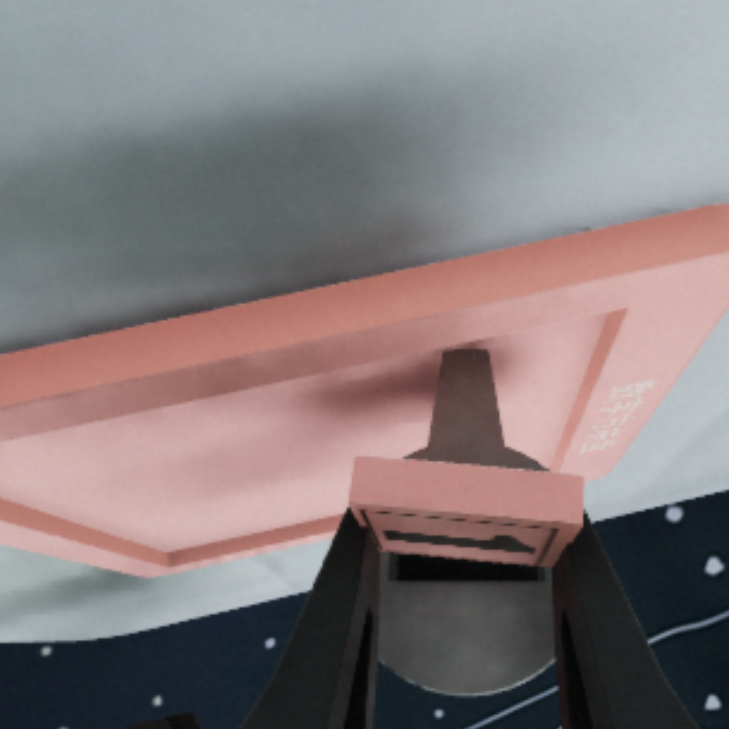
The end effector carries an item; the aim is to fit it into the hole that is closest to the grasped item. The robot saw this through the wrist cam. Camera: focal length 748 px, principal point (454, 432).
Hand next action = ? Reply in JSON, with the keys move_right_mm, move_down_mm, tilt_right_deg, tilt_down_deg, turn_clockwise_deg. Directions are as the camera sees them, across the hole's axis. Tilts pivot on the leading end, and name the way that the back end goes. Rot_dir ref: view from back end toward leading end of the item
{"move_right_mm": -0.3, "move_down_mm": 0.4, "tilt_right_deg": -1, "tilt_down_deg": 4, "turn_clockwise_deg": -5}
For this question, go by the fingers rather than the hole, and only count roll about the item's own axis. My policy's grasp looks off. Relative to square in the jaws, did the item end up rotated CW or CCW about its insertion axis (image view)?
CW
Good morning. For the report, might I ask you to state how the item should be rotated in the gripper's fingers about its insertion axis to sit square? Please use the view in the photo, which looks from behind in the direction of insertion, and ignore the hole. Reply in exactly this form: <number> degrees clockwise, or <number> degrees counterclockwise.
6 degrees counterclockwise
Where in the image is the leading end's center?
(465, 539)
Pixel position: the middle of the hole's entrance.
(466, 561)
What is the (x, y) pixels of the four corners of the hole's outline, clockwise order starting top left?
(389, 542), (544, 541), (545, 581), (388, 581)
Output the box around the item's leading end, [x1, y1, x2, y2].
[372, 511, 558, 568]
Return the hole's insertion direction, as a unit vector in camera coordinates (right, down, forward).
[0.03, 0.29, 0.96]
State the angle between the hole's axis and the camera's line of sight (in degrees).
7 degrees
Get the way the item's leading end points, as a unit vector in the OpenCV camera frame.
[0.01, 0.35, 0.94]
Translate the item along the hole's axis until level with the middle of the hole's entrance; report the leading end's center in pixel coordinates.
(467, 559)
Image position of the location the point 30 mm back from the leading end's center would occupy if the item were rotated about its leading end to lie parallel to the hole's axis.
(462, 504)
